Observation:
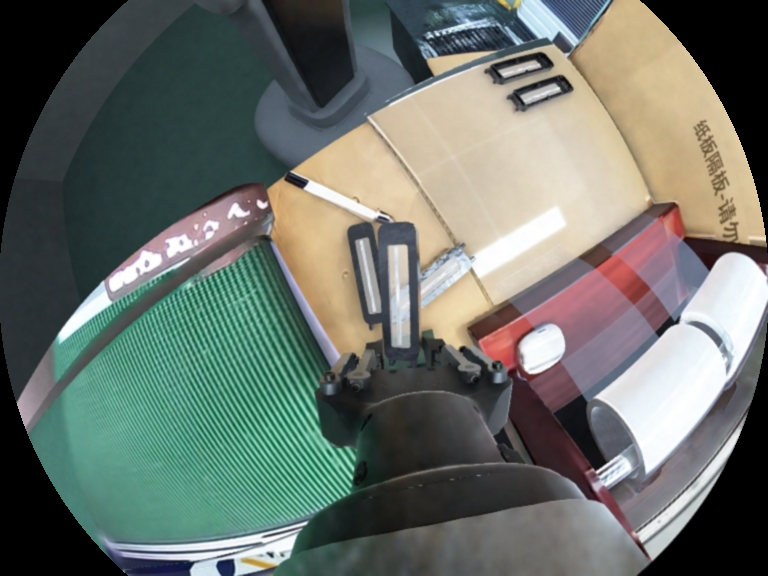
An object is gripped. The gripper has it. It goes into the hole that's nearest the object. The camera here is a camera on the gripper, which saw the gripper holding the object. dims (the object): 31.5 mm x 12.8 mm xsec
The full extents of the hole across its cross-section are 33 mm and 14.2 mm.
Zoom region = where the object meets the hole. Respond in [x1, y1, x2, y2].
[320, 250, 500, 430]
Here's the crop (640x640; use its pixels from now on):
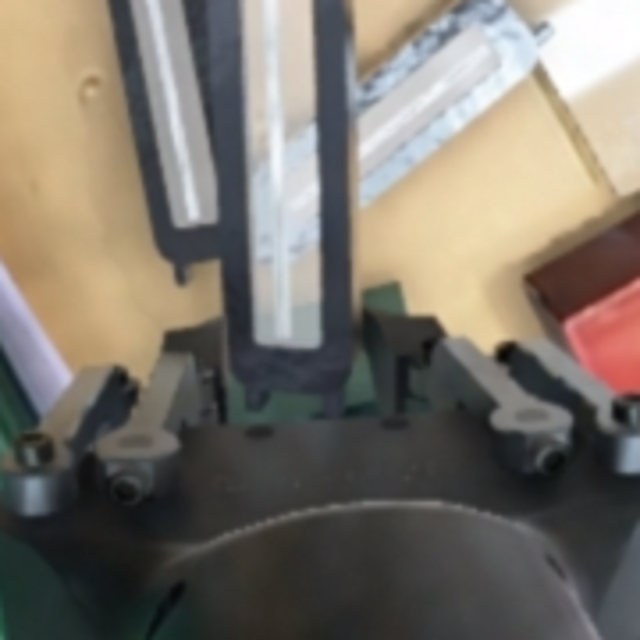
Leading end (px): [296, 409]
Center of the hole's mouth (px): [320, 424]
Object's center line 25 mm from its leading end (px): [293, 316]
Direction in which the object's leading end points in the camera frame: [0.05, 0.99, 0.15]
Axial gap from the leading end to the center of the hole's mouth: 0.0039 m
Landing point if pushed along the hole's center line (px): [300, 422]
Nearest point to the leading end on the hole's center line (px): [316, 411]
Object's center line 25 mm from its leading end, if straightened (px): [269, 319]
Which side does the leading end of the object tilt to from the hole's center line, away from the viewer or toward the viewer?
Away
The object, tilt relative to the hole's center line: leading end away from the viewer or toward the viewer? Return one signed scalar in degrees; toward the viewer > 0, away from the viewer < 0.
-2
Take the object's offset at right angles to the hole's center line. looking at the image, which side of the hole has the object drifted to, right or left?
left
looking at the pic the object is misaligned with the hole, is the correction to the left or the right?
to the right
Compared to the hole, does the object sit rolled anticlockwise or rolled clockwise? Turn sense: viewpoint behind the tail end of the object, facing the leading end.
Clockwise
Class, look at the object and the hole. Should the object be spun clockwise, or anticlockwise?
anticlockwise
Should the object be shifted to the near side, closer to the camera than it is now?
Yes
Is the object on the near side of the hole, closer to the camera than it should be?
No
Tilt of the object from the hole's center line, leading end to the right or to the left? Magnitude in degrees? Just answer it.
14 degrees left
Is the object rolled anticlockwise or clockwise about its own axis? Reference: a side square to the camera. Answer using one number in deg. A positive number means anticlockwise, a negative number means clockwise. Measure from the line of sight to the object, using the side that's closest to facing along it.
-15
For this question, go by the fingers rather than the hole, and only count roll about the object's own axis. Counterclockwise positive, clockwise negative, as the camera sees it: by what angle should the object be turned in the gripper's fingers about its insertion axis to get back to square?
18°
